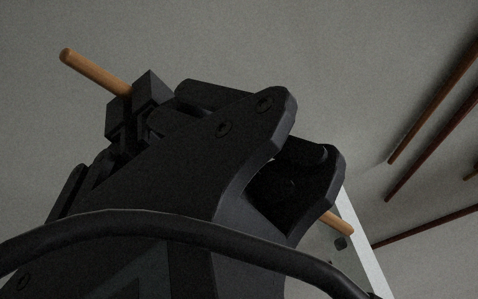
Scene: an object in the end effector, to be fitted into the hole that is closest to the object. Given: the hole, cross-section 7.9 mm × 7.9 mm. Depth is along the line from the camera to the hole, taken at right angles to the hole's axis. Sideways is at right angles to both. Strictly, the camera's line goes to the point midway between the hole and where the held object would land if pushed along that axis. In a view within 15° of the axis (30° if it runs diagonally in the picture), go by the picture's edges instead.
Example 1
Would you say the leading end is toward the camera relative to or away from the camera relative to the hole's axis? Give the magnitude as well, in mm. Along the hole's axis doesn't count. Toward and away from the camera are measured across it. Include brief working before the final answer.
Leading end at (348,230), hole at (340,243)
Gap along the axis ≈ 3.9 mm
Pushed straight in, it lands at (350,232)
Its miss has a component of 3.0 px toward the camera
Scale that way ≈ 1.47 px/mm
Offset = 3.0 / 1.47 = 2.0 mm
Answer: Toward, 2.0 mm

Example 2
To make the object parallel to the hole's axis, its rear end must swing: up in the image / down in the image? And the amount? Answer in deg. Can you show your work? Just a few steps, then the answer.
Leading end at (348,230)
50 mm back along its center line: (319,212)
If it were straight, that would be at (317,211)
The difference has a component of 0.1 px down in the image
At about 1.78 px/mm, that's 0.1 / 1.78 = 0.1 mm
Its rear end leans asin(0.1 / 50) = 0° that way
Answer: 0°

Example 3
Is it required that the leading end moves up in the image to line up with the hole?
No

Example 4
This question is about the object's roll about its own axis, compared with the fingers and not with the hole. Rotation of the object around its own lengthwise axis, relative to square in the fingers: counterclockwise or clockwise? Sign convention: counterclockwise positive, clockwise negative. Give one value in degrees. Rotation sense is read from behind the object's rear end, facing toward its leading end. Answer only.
6

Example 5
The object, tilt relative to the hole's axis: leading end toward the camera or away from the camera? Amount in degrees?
Away, 1°
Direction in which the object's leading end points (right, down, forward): [0.50, 0.33, 0.80]
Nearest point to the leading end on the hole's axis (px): (338,242)
